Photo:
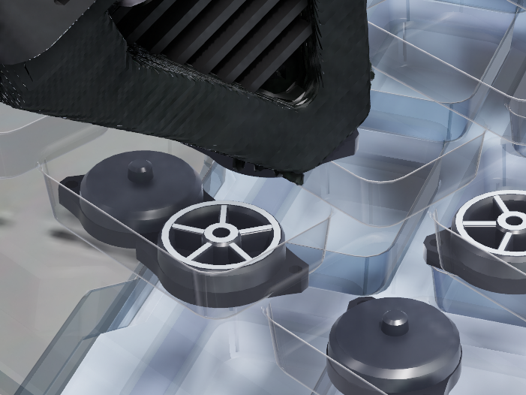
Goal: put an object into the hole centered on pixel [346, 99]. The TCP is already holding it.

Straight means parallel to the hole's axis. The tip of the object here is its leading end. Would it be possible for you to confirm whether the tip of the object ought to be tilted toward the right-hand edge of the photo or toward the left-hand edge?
It ought to be tilted toward the right-hand edge.
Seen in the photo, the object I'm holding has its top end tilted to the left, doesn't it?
No
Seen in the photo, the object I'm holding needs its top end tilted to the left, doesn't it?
Yes
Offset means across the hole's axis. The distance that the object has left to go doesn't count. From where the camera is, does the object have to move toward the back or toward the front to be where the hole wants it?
back
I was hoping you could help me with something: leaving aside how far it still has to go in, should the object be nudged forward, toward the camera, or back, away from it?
back
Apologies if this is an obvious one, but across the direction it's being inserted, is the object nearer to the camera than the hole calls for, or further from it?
nearer
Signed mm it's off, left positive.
11.9 mm
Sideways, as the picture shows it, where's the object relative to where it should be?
Too far left
